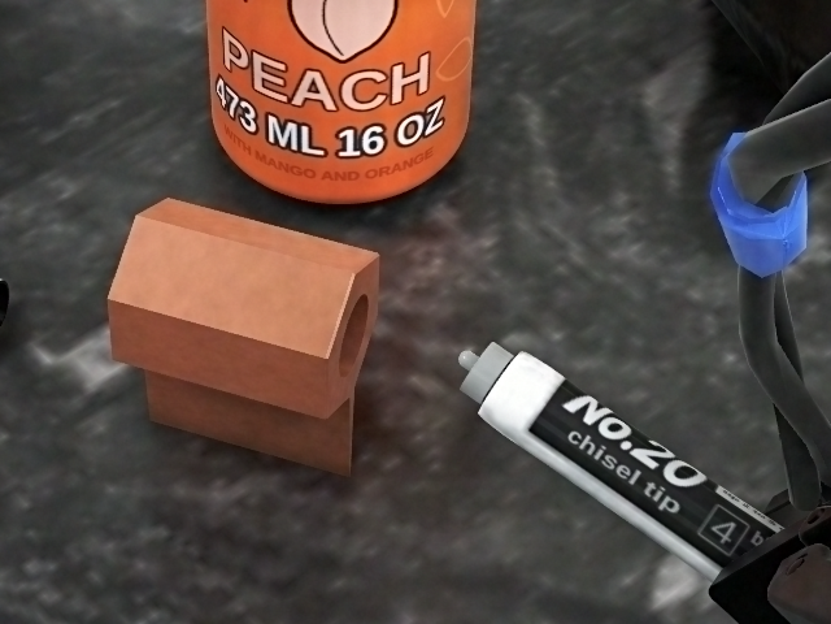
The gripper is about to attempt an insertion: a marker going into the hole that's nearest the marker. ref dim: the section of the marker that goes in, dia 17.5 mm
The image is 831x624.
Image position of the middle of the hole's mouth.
x=353, y=336

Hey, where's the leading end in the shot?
x=460, y=354

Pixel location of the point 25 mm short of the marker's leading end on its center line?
x=556, y=421

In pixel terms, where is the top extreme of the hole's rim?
x=365, y=294

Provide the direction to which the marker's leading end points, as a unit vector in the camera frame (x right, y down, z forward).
[-0.82, -0.57, 0.11]

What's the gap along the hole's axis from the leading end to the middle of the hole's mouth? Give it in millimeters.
23.0 mm

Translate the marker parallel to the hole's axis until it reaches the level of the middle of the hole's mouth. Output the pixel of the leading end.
x=358, y=326

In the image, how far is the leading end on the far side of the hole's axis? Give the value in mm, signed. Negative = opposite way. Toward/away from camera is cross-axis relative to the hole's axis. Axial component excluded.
+1.6

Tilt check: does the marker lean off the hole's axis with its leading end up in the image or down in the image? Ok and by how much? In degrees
Up, 19.7°

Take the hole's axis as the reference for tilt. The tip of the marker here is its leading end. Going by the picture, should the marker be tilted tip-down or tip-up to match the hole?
tip-down

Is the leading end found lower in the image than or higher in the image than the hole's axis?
Higher

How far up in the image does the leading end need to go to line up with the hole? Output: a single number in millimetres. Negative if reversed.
-2.2

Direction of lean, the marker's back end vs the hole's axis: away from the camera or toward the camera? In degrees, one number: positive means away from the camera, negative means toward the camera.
+4.8

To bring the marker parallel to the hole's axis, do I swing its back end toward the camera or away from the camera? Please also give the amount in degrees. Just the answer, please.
Toward, 4.8°
